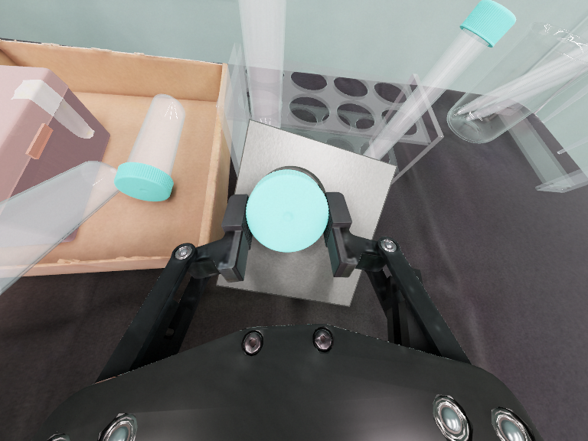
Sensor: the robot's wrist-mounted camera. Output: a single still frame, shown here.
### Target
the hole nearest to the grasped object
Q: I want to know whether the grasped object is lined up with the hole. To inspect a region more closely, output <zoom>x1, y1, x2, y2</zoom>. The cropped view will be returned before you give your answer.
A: <zoom>220, 120, 370, 270</zoom>
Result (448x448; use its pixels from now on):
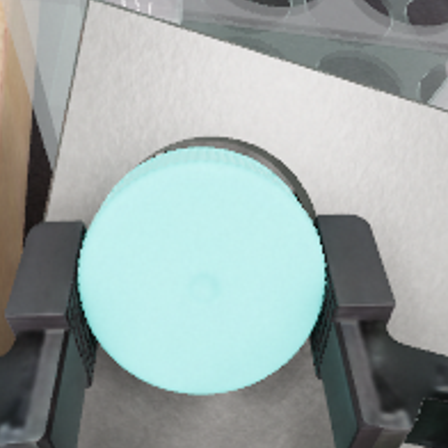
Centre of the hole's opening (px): [213, 250]
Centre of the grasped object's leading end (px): [202, 262]
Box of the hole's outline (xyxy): [101, 136, 320, 356]
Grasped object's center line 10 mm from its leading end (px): [203, 282]
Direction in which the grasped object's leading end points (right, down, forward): [-0.05, -0.35, 0.93]
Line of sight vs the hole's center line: 8°
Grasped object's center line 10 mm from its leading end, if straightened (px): [208, 270]
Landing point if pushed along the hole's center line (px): [196, 254]
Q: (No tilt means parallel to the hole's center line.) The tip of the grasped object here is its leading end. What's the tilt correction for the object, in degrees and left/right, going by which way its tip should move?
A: 4° left
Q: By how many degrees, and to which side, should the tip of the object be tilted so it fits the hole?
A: 4° to the left
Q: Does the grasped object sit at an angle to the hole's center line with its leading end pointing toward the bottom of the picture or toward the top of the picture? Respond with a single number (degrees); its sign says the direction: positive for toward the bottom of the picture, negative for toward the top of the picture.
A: -10
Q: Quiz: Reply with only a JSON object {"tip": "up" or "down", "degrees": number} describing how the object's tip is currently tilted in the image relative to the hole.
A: {"tip": "up", "degrees": 10}
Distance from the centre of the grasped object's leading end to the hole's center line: 3.2 mm
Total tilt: 11°
